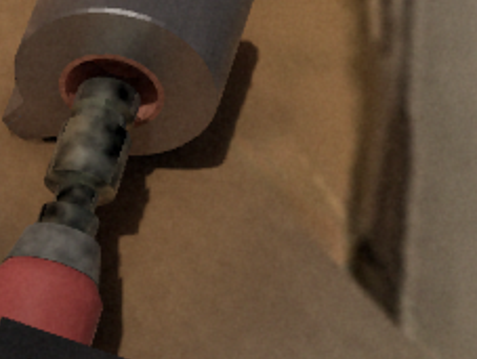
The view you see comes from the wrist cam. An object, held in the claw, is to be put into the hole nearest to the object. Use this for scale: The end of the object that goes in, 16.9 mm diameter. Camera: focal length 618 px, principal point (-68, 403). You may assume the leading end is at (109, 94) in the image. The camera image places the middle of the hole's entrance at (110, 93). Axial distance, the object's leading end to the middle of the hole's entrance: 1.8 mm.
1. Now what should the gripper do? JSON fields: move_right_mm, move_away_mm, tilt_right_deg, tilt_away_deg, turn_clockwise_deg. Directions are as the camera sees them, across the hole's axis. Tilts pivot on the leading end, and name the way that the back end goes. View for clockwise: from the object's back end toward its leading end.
{"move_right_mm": 0.1, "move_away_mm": 2.4, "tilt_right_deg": -2, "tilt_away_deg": -4, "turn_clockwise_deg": 0}
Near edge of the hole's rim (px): (122, 61)
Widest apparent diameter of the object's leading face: 64 px
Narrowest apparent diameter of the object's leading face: 39 px
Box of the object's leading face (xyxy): [78, 72, 141, 113]
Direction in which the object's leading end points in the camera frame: [0.32, -0.95, 0.05]
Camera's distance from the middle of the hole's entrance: 17.1 cm
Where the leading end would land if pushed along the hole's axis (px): (112, 87)
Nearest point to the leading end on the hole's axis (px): (107, 100)
